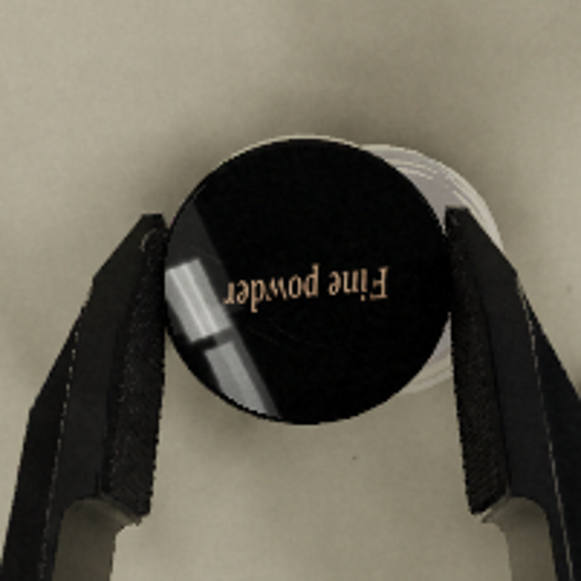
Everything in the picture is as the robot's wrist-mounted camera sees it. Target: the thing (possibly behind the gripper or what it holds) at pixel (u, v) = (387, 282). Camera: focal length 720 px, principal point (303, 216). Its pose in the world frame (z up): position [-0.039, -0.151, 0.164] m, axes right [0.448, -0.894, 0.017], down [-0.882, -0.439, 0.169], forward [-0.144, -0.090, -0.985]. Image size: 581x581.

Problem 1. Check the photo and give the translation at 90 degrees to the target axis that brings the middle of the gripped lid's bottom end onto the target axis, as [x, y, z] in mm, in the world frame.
[4.1, -16.7, 0.0]

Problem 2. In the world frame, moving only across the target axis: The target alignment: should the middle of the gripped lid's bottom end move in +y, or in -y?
-y

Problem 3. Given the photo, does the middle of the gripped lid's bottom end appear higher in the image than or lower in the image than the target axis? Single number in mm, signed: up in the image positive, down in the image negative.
+4

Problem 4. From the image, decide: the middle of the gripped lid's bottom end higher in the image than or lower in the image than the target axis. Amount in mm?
Higher, 4 mm

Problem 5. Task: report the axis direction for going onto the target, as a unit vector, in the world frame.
[0.00, 0.00, -1.00]
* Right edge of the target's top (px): (508, 282)
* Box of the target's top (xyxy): [268, 164, 506, 394]
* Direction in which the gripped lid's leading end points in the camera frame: [-0.01, -0.16, 0.99]
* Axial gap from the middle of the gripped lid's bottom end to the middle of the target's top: 6 mm
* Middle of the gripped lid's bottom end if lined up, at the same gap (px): (391, 290)
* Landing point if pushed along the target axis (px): (304, 264)
